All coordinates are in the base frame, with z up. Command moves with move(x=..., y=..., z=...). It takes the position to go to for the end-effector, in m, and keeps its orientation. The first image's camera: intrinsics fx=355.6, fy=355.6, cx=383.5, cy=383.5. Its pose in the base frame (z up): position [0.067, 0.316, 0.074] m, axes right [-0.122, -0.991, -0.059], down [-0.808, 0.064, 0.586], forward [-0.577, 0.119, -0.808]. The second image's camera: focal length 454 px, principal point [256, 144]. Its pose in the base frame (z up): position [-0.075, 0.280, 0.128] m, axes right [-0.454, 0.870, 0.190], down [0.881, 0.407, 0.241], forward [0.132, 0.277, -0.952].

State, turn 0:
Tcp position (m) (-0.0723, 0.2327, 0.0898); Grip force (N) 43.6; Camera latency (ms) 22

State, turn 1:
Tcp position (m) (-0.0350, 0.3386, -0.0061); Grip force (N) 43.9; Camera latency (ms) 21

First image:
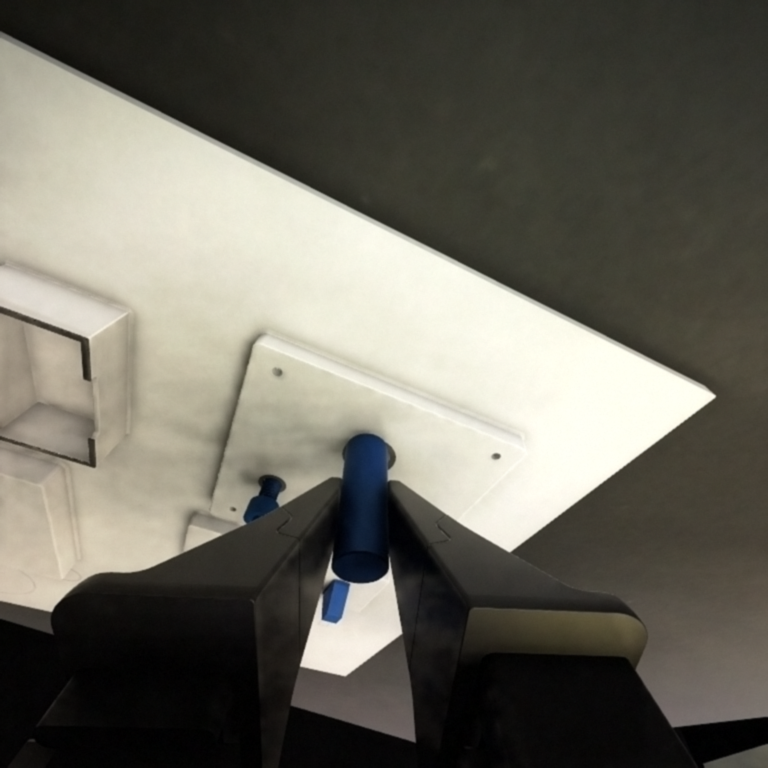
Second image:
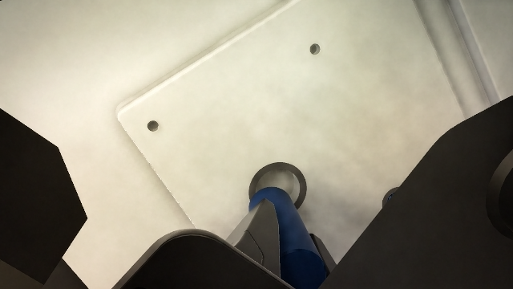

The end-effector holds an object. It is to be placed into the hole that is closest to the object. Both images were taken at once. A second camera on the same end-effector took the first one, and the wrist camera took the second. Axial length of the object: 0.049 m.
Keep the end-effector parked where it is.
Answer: move(x=-0.0350, y=0.3386, z=-0.0061)

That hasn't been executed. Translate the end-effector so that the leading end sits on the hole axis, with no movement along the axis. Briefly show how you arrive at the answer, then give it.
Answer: Now at (-0.0350, 0.3386, -0.0061)
Move by (-0.0065, 0.0002, 0.0000)
x: -0.0350 - 0.0065 = -0.0415
y: 0.3386 + 0.0002 = 0.3388
z: -0.0061 + 0.0000 = -0.0061
=> move(x=-0.0415, y=0.3388, z=-0.0061)

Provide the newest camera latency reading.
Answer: 21 ms
